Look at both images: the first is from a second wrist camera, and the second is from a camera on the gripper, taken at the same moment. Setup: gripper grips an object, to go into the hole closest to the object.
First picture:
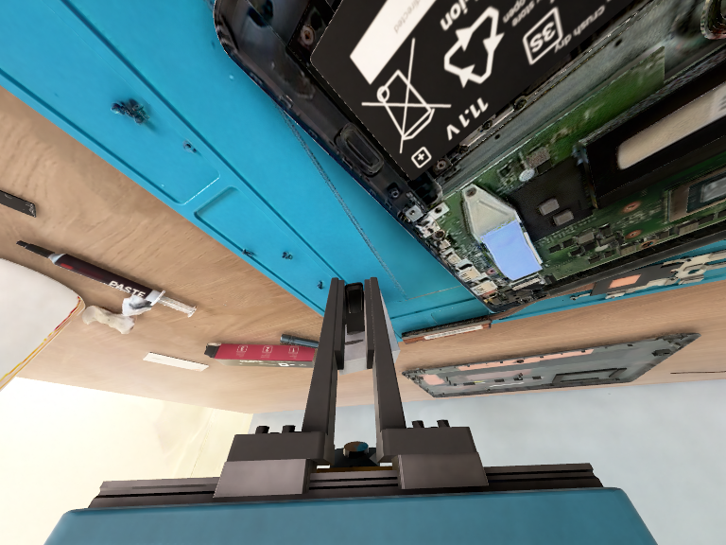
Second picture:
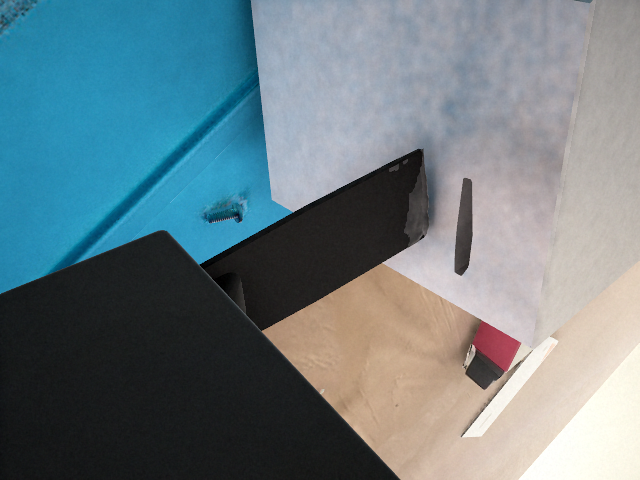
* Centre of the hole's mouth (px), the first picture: (353, 342)
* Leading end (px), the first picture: (356, 333)
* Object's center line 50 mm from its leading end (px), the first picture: (354, 295)
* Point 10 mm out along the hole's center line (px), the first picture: (353, 336)
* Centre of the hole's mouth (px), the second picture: (464, 229)
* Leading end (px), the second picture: (428, 193)
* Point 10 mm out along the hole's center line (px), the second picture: (415, 260)
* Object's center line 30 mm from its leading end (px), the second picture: (253, 290)
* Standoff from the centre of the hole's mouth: 0.7 mm
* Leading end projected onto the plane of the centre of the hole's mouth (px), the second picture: (431, 191)
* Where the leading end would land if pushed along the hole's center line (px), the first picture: (356, 333)
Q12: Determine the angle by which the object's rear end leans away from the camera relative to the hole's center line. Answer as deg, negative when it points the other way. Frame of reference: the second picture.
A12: 1
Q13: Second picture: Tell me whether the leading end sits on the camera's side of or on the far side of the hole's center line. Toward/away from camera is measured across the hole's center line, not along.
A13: Far side
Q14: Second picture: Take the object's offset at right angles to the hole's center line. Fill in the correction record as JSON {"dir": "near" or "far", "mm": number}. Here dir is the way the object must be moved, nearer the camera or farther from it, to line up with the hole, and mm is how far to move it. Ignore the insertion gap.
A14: {"dir": "near", "mm": 1.7}
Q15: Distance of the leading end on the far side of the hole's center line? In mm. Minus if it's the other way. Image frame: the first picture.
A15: 6.6
